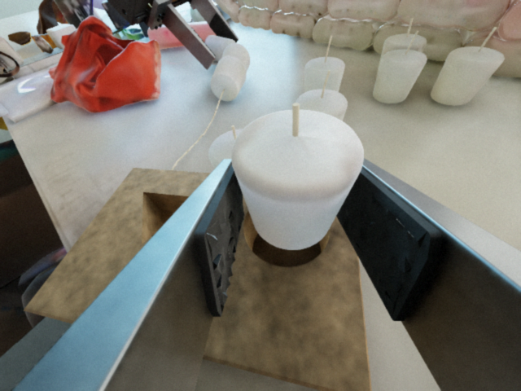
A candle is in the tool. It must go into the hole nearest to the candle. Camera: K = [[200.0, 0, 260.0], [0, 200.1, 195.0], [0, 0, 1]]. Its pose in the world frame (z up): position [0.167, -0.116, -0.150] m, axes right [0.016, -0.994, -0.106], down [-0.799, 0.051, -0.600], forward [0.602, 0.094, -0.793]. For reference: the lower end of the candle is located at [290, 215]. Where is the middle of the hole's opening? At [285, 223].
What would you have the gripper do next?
Move the candle 2.1 mm to the left and 2.8 mm nearer to the camera. Then guide it straight in.
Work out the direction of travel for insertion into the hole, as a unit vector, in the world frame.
[0.00, 0.00, -1.00]
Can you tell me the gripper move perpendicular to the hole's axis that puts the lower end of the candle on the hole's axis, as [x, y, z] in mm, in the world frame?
[-2.6, 2.3, 0.0]
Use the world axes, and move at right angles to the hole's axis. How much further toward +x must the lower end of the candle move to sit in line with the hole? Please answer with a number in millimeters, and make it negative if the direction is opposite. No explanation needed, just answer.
-2.6
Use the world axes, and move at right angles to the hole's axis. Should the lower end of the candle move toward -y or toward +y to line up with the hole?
+y
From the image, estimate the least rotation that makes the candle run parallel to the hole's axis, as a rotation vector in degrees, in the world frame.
[-1, -1, 0]
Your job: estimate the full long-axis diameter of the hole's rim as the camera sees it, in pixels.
87 px
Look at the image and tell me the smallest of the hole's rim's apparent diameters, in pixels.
76 px
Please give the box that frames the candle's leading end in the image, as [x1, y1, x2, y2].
[253, 186, 329, 251]
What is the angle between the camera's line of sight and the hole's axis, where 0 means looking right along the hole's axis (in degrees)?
29°
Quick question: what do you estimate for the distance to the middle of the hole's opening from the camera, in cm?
9.1 cm
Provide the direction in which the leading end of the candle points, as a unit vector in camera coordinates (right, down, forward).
[0.08, 0.61, 0.79]
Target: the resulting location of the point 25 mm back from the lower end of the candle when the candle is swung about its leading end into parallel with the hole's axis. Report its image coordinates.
[291, 177]
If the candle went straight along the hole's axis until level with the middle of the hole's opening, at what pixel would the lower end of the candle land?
[290, 218]
